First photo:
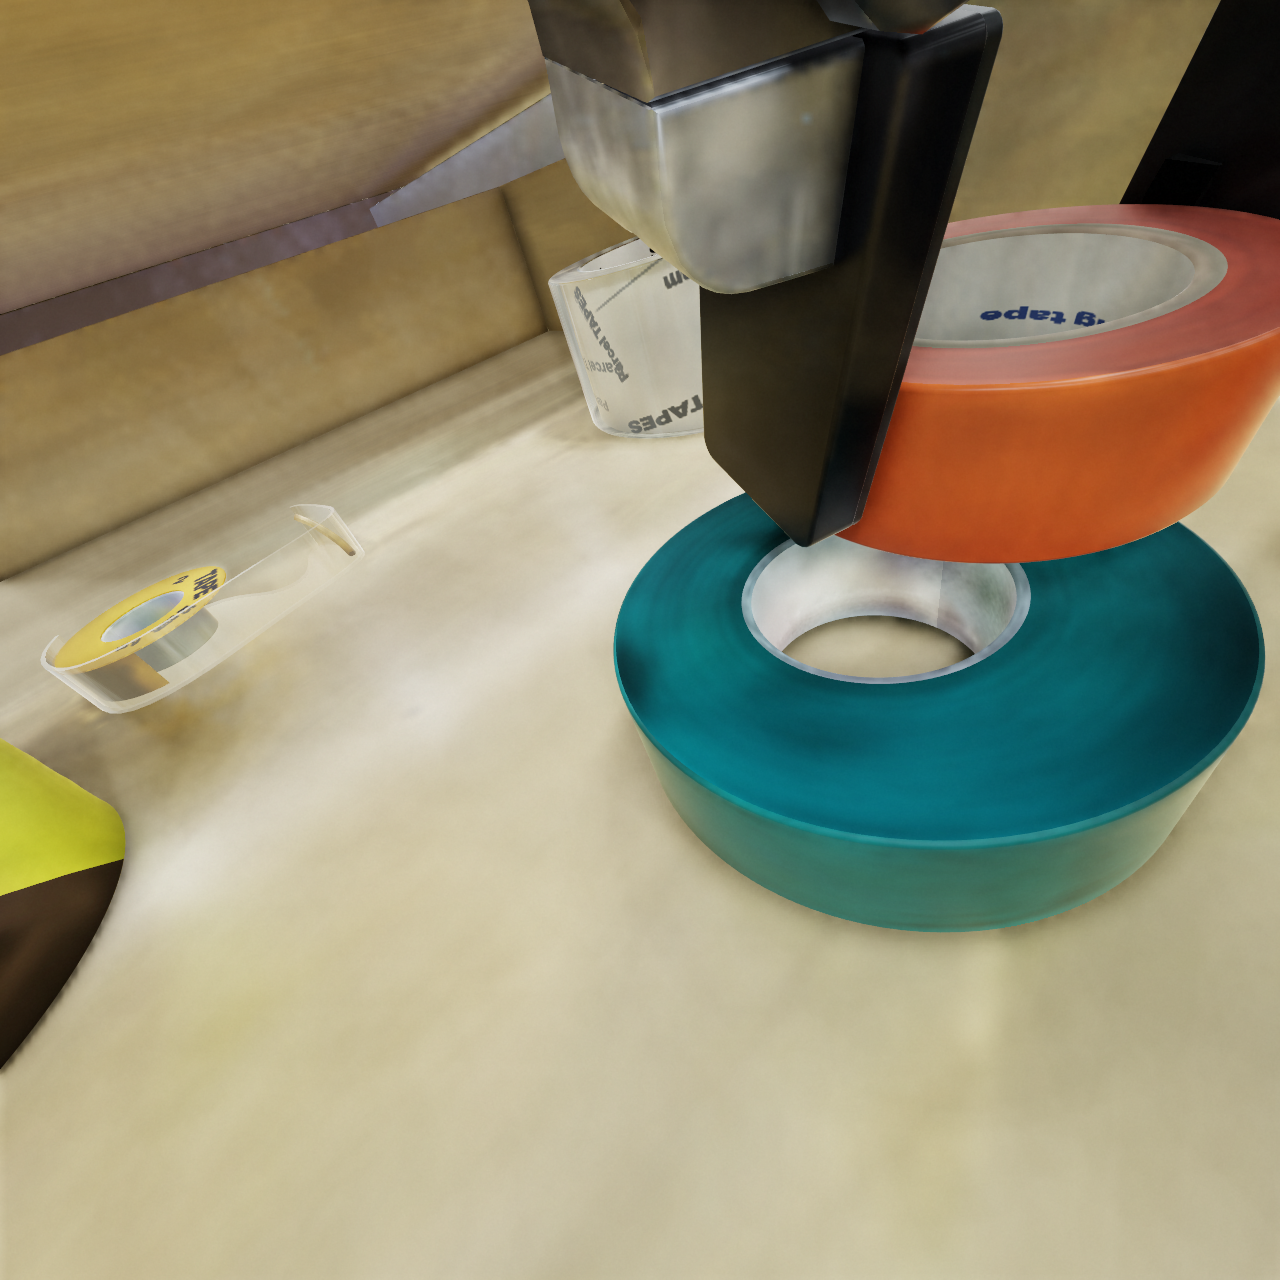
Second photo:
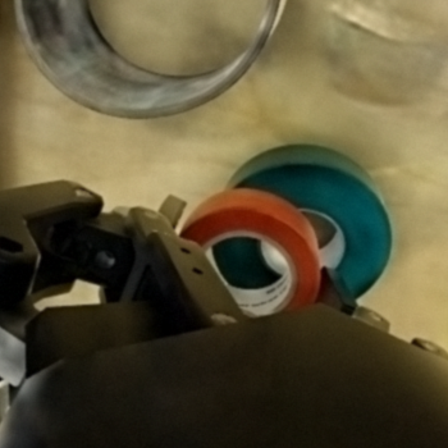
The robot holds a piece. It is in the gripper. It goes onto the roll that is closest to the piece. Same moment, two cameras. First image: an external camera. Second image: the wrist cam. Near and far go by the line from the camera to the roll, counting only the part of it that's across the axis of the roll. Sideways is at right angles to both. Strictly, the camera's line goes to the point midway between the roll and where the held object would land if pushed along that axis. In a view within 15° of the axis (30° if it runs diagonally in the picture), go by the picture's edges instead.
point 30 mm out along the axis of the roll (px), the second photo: [300, 294]
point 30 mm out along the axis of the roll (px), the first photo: [873, 342]
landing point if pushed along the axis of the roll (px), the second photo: [250, 237]
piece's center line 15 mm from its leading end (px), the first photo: [993, 315]
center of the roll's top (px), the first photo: [872, 584]
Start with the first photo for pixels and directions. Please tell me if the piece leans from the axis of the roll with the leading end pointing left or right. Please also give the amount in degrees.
left, 5°
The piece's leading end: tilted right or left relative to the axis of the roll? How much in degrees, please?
left, 5°
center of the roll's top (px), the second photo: [301, 247]
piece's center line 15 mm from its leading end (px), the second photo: [244, 273]
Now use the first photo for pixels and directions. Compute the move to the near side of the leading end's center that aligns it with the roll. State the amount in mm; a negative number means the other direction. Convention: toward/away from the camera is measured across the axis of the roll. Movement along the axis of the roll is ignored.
+17.8
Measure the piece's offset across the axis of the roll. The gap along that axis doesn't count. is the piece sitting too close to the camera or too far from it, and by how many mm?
too far from the camera, 17.8 mm
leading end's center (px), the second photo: [248, 253]
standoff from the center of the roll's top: 10.8 mm
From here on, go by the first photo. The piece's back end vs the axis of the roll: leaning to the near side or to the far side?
near side
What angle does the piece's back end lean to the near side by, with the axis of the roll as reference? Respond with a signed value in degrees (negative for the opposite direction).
+3
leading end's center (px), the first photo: [965, 438]
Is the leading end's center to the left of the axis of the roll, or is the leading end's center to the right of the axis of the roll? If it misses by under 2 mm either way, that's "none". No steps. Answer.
right
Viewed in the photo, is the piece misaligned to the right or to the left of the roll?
Right
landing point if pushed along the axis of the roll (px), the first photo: [957, 510]
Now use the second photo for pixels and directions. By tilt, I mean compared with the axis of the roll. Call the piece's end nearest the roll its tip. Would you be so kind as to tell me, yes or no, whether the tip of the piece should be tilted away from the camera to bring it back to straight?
No
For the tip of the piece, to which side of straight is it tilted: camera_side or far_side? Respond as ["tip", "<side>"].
["tip", "far_side"]
